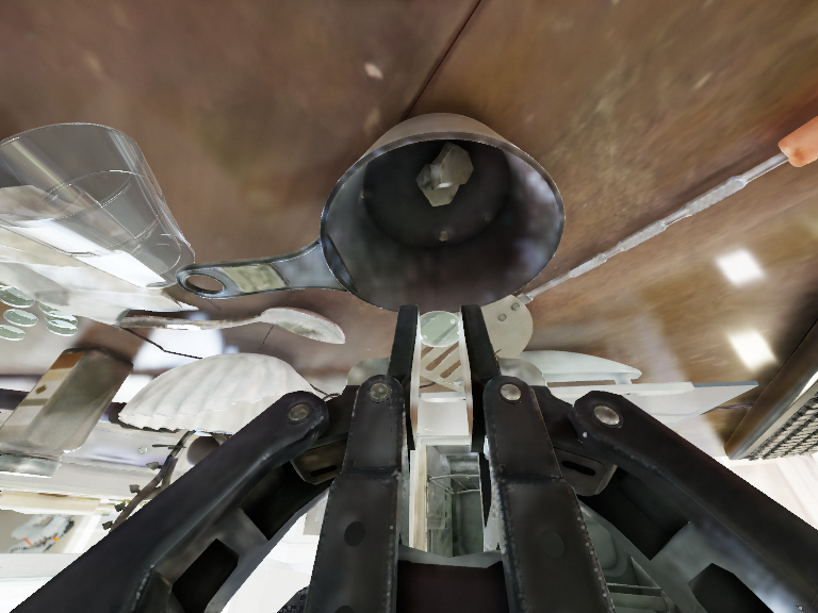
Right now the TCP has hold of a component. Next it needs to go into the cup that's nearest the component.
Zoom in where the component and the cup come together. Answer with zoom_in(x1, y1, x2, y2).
zoom_in(210, 0, 670, 460)
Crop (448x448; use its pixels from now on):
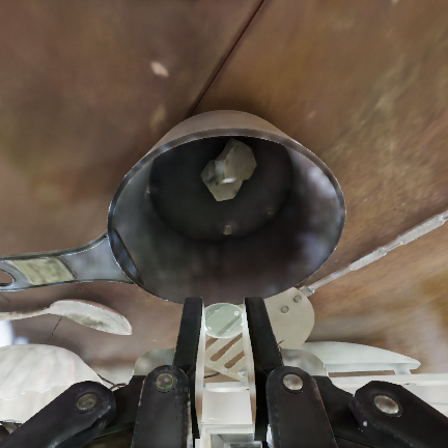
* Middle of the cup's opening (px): [222, 247]
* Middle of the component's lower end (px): [222, 313]
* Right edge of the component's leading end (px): [245, 313]
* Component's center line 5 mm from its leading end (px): [222, 324]
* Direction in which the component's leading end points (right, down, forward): [0.04, -0.81, 0.58]
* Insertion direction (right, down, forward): [0.05, -0.80, 0.60]
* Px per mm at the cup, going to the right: 2.6
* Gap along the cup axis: 0.0205 m
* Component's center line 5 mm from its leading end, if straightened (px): [222, 324]
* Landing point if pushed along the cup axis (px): [222, 274]
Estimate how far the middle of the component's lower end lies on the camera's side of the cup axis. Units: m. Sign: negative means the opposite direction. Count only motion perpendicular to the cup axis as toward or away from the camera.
-0.0159
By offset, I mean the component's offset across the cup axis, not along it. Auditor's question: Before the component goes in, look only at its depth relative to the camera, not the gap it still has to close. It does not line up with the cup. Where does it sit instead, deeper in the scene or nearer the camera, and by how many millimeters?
Deeper in the scene, 15.9 mm
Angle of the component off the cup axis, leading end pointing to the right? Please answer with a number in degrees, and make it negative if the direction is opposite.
-1
